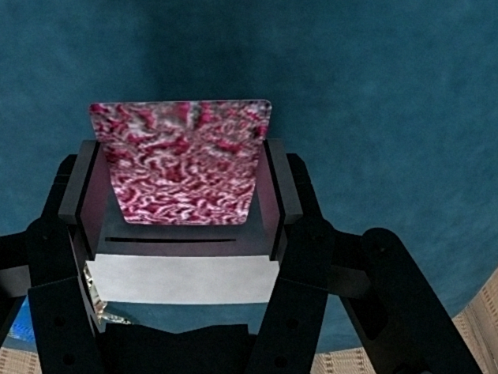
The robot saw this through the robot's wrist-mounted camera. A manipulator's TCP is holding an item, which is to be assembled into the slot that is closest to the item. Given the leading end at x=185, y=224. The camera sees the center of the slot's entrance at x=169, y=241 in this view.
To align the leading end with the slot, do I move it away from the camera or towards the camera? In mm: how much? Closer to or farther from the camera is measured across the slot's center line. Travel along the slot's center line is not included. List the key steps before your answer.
Leading end at x=185, y=224, slot at x=169, y=241
Gap along the axis ≈ 5.0 mm
Pushed straight in, it lands at x=185, y=230
Its miss has a component of 9.2 px away from the camera
Scale that way ≈ 1.63 px/mm
Offset = 9.2 / 1.63 = 5.6 mm
=> 5.6 mm towards
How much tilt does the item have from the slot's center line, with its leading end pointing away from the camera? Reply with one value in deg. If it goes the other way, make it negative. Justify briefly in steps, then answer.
Leading end at x=185, y=224
50 mm back along its center line: x=182, y=166
If it were straight, that would be at x=182, y=141
The difference has a component of 21.9 px towards the camera
At about 1.7 px/mm, that's 21.9 / 1.7 = 12.9 mm
Its tail end leans asin(12.9 / 50) = 15° that way, so its leading end points away from the camera
=> 15
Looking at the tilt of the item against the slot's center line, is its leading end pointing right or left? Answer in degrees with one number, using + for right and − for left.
1
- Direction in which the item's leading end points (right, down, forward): [0.00, 0.66, 0.75]
